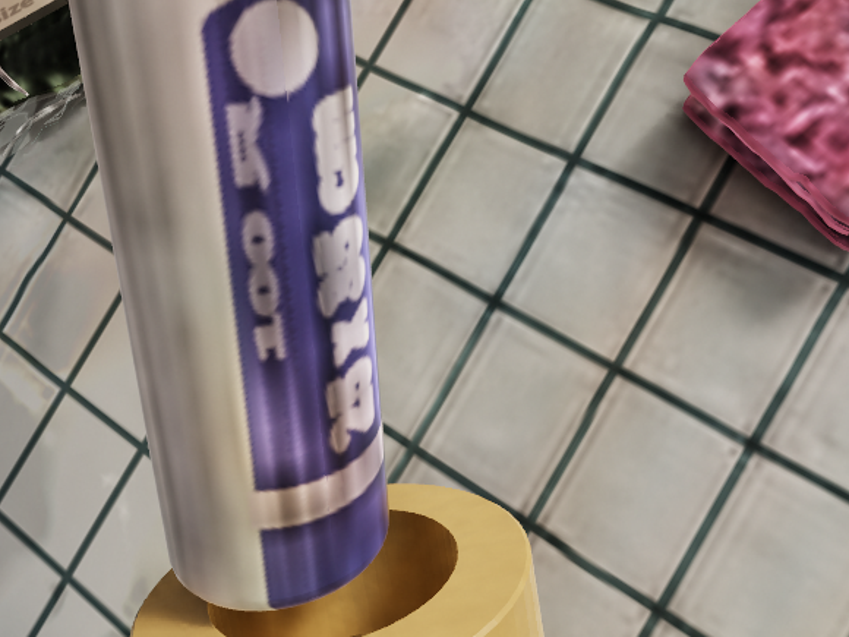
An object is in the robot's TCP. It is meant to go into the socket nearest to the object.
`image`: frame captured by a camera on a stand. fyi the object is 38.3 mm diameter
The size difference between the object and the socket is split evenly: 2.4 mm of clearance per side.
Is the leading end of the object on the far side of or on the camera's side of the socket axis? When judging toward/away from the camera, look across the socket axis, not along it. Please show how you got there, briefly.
Leading end at x=283, y=542, socket at x=334, y=568
Gap along the axis ≈ 3.9 mm
Pushed straight in, it lands at x=287, y=562
Its miss has a component of 17.8 px away from the camera
Scale that way ≈ 2.73 px/mm
Offset = 17.8 / 2.73 = 6.5 mm
Answer: far side

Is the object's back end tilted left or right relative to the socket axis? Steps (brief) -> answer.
Leading end at x=283, y=542
50 mm back along its center line: x=250, y=275
If it were straight, that would be at x=227, y=268
The difference has a component of 21.6 px right
At about 6.3 px/mm, that's 21.6 / 6.3 = 3.4 mm
Its back end leans asin(3.4 / 50) = 4° that way, so its leading end points left
Answer: right

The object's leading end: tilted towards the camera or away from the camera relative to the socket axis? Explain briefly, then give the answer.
If it were straight, the object would be seen about 65° from end-on
It's seen about 54° from end-on
Its back end leans 65 - 54 = 11° towards the camera, so its leading end points away from the camera
Answer: away
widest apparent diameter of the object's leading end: 212 px
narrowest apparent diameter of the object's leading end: 127 px
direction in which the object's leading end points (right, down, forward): [0.05, 0.95, 0.31]
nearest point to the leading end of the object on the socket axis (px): x=330, y=547
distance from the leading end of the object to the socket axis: 10.1 mm
